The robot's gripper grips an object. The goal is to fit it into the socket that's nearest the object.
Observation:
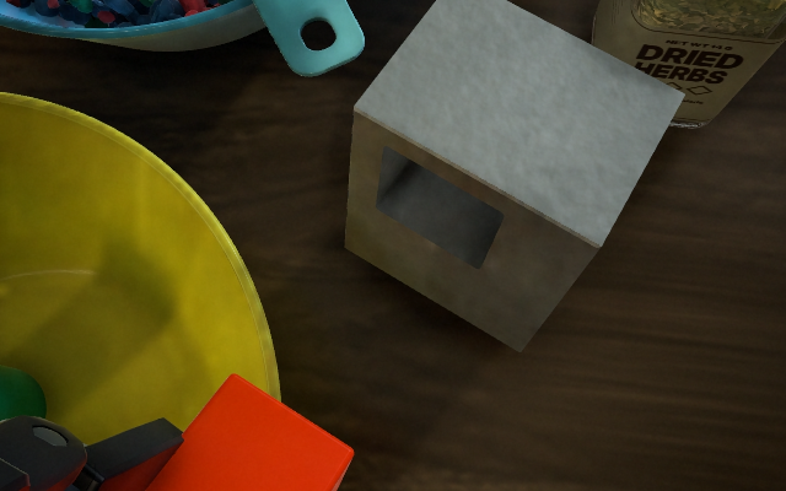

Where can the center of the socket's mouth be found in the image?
(434, 211)
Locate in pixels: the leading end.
(285, 438)
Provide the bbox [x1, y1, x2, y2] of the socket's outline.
[375, 144, 505, 270]
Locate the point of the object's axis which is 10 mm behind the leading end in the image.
(257, 477)
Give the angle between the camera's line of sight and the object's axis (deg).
68
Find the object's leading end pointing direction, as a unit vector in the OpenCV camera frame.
[0.47, -0.64, 0.61]
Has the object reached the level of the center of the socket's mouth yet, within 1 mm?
No
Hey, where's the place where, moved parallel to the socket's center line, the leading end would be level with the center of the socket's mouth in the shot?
(432, 219)
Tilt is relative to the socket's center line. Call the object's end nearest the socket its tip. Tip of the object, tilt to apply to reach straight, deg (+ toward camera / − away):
14°
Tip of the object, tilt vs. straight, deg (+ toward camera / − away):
-14°
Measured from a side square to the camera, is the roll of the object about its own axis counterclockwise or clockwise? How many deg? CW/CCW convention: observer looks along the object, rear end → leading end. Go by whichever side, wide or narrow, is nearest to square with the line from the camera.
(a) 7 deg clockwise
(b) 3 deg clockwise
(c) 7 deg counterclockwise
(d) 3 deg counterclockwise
c
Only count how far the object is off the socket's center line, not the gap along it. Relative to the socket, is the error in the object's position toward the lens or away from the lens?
Away from the lens
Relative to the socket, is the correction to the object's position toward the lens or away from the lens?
Toward the lens
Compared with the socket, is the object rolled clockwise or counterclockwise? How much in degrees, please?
1 deg clockwise
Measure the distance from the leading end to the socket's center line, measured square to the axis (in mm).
4.2
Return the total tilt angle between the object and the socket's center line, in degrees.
14
